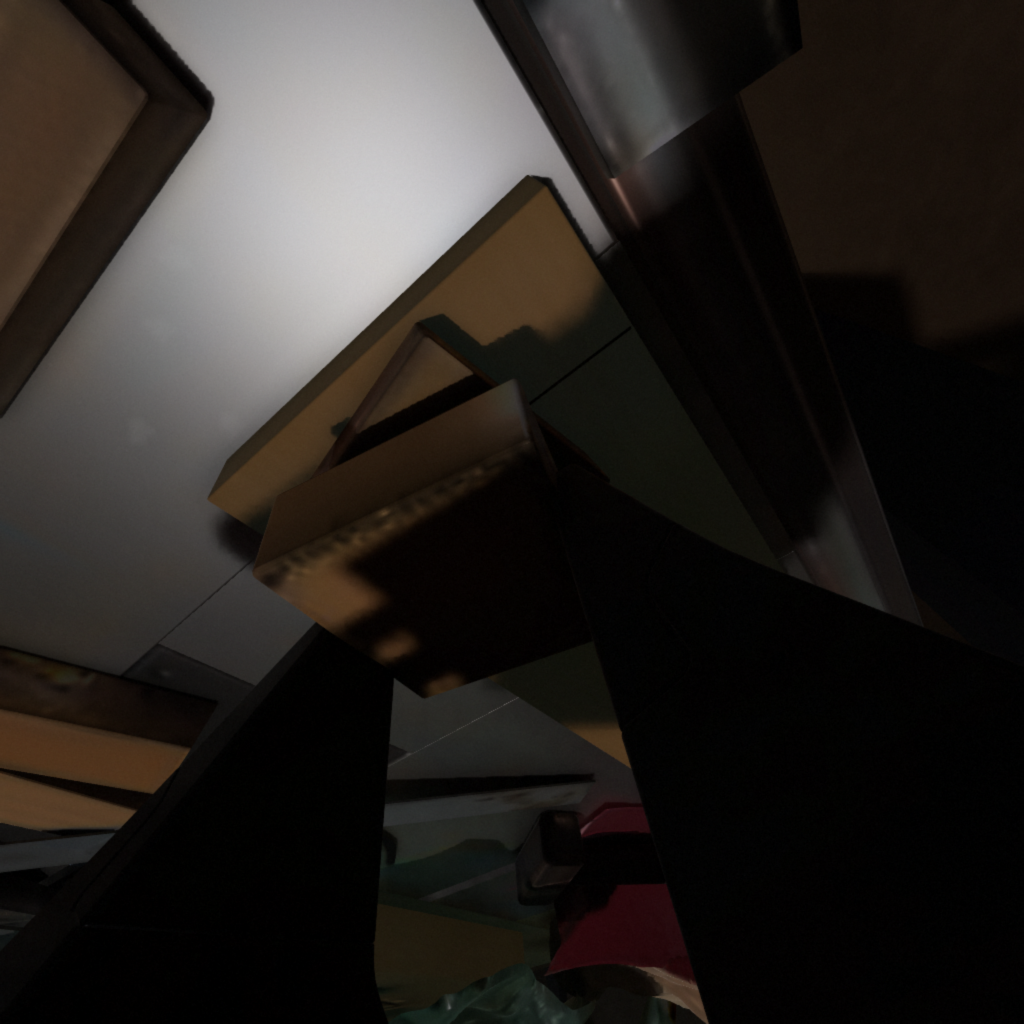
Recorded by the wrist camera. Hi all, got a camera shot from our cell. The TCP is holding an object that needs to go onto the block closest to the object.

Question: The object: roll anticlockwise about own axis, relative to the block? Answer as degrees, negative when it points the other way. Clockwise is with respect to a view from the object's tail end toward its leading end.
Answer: -26
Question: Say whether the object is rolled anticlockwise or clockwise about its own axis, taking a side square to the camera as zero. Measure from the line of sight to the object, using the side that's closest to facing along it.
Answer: anticlockwise
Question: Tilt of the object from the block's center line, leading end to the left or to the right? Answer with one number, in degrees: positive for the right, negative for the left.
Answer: -2
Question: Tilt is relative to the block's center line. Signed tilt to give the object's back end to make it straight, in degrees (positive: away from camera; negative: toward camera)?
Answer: -2°
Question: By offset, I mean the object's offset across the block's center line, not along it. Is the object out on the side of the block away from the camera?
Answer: Yes
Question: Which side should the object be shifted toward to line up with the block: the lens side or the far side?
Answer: the lens side
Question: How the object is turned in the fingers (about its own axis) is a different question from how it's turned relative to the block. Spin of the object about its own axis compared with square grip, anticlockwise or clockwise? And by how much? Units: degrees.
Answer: 10 deg clockwise
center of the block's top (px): (457, 498)
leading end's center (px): (457, 530)
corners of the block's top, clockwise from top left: (425, 334), (613, 480), (477, 604), (299, 515)
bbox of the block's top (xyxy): [299, 334, 613, 604]
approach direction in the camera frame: [-0.08, -0.59, 0.80]
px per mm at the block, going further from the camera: 3.9
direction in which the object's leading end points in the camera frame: [-0.11, -0.61, 0.78]
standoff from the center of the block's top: 0.9 cm
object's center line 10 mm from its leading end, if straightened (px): (456, 565)
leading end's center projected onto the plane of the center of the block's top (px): (457, 503)
